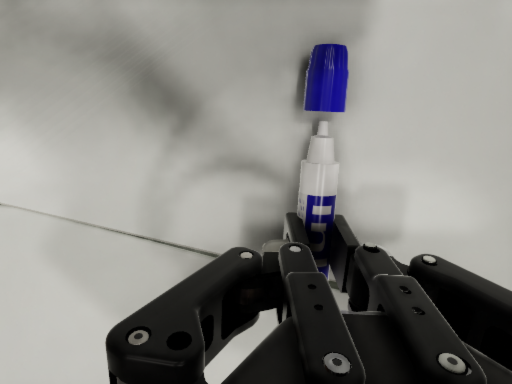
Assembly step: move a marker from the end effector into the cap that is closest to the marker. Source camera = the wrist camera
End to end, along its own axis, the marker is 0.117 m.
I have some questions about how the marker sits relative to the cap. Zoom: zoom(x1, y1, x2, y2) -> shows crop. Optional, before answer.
zoom(260, 80, 380, 200)
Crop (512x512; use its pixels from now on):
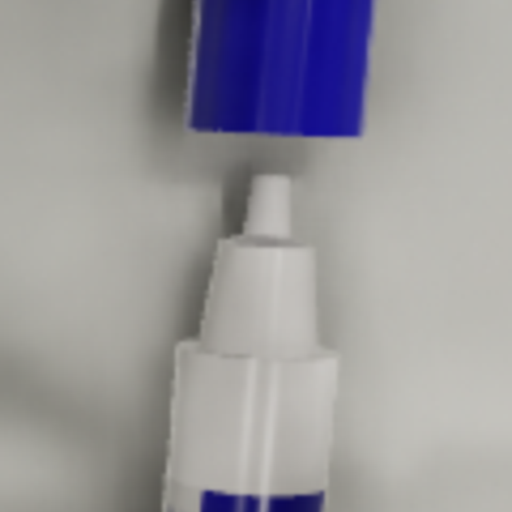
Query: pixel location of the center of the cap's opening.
[272, 134]
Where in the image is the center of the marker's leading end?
[272, 176]
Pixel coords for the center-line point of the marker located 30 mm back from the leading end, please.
[247, 452]
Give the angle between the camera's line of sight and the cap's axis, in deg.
90°
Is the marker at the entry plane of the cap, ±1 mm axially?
No
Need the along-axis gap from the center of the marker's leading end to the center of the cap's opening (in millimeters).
4.4 mm
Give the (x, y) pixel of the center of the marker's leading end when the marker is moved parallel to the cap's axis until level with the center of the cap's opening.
[276, 134]
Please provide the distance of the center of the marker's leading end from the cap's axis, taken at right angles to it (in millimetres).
2.5 mm
